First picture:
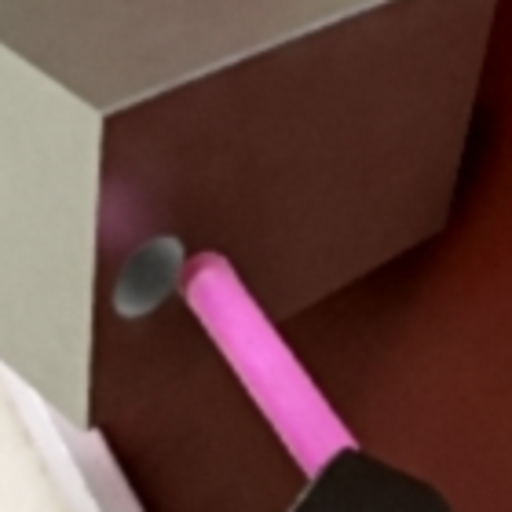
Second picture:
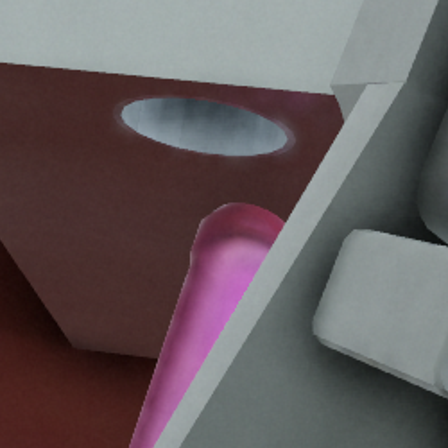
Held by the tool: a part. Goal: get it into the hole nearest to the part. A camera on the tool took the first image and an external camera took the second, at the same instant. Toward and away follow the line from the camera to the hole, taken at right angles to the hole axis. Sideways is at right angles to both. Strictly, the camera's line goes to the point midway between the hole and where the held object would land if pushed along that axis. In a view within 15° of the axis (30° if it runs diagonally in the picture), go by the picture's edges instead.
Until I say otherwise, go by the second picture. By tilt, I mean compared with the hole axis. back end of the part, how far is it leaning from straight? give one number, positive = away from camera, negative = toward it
-13°
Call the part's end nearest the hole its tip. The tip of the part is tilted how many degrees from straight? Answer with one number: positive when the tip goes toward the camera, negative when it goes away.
-13°
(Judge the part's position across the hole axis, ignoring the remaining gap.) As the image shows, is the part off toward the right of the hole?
Yes
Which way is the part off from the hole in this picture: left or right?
right
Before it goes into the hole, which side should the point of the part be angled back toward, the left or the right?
It should be angled back toward the left.
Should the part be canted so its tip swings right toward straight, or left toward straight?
Left
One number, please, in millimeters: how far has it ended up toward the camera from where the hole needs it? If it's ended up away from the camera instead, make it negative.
-2 mm
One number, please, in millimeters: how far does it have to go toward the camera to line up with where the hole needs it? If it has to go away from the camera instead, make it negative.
+2 mm
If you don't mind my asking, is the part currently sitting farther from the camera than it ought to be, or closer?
farther
